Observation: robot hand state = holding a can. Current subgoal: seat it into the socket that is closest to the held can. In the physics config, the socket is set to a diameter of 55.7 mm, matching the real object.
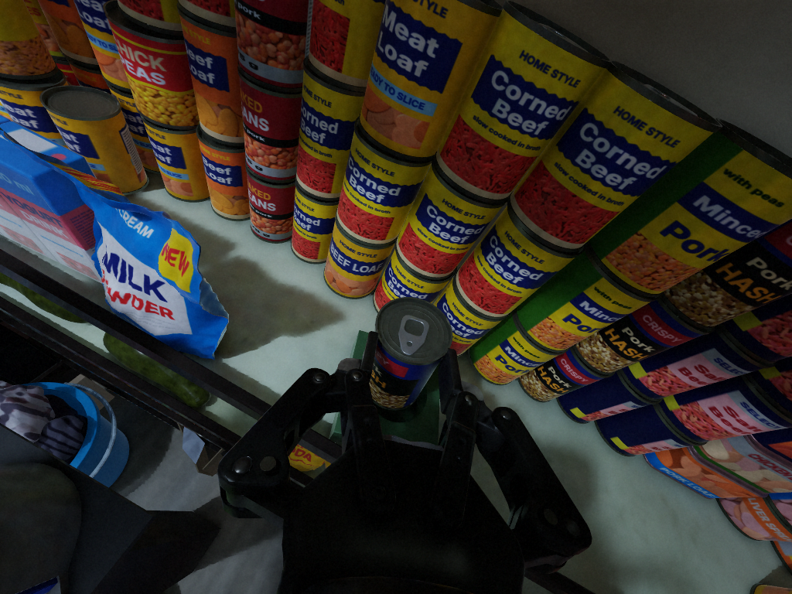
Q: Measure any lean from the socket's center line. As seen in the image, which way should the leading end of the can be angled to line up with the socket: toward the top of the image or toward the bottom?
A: top
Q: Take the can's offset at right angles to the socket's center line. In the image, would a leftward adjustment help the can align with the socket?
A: No
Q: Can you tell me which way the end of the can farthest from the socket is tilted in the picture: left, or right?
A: Left
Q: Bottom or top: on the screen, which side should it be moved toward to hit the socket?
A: bottom
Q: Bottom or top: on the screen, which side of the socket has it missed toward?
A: top
